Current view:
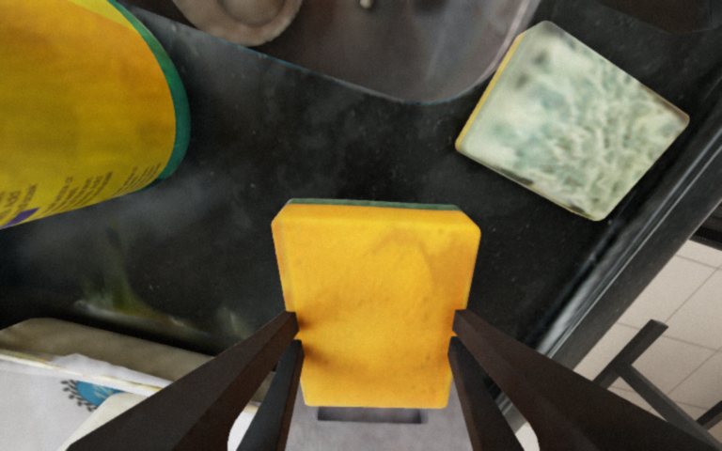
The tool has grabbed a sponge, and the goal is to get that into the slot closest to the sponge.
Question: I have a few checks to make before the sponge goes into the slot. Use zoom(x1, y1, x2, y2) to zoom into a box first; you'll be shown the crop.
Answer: zoom(130, 31, 550, 451)
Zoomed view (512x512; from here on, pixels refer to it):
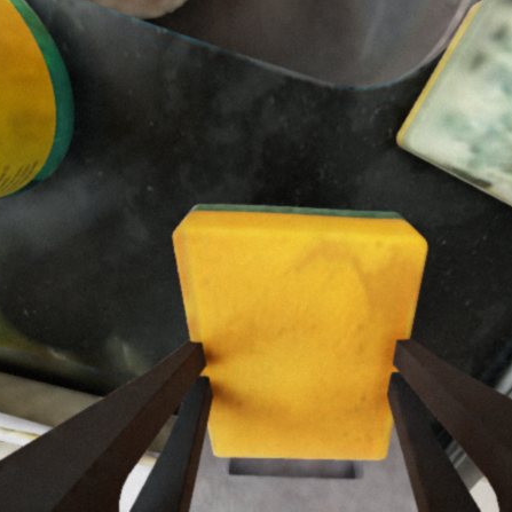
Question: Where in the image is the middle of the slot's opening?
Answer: (294, 450)
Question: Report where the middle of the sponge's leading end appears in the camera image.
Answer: (298, 434)
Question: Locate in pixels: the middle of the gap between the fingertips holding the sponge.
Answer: (297, 336)
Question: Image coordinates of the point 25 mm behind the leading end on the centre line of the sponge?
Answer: (298, 396)
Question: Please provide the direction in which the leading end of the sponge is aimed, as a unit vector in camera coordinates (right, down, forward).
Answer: [0.01, 0.90, 0.43]
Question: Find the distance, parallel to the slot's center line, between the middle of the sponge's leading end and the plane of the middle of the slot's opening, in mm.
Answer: Can't tell exactly from nearly end-on: roughly 27 to 49 mm. A side view would help.
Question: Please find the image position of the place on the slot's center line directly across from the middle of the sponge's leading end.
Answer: (303, 423)
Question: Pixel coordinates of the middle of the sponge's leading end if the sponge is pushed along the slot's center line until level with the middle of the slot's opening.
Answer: (290, 459)
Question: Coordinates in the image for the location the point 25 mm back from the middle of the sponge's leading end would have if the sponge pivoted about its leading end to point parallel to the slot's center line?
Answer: (304, 414)
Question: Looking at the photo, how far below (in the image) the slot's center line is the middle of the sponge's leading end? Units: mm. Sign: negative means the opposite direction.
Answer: +4.1
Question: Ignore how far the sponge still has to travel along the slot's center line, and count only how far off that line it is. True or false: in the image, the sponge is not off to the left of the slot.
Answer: False
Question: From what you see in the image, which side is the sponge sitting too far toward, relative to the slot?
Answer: The left
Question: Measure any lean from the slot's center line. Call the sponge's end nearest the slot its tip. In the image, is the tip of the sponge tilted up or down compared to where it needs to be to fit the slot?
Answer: down
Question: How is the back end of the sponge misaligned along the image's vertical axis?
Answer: Tilted up
